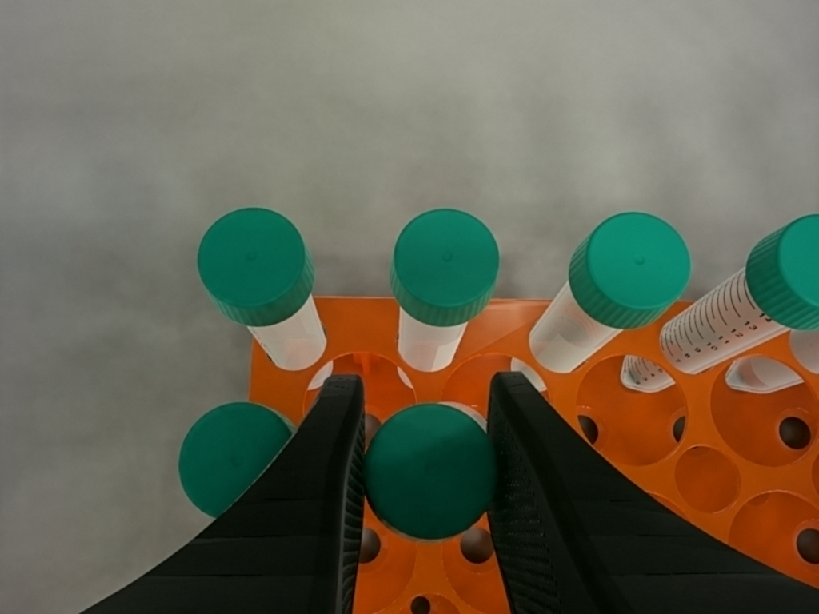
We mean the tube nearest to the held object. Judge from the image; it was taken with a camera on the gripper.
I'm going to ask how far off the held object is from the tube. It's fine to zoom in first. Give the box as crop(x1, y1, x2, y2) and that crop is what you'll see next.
crop(300, 340, 560, 600)
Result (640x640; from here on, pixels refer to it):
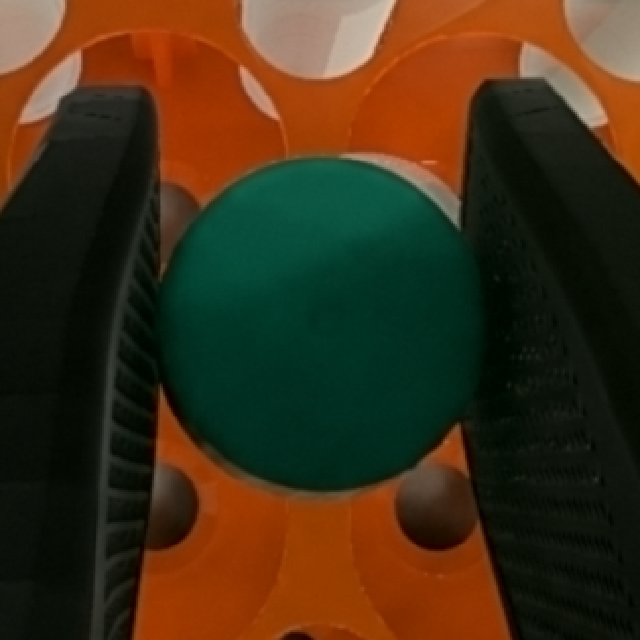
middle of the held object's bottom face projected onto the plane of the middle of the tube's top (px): [310, 335]
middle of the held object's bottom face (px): [315, 330]
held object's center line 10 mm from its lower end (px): [323, 319]

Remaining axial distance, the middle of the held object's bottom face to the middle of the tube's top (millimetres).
Can't tell exactly from nearly end-on: probably 2 to 15 mm. A look from the side would help.
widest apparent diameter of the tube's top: 241 px
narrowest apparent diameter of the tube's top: 232 px

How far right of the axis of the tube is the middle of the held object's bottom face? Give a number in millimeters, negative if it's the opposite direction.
-3.9
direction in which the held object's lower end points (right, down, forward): [-0.02, 0.29, 0.96]
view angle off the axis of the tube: 7.3 degrees

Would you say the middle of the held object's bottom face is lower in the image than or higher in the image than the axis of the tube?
lower
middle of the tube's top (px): [366, 269]
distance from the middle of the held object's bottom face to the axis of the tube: 5.9 mm
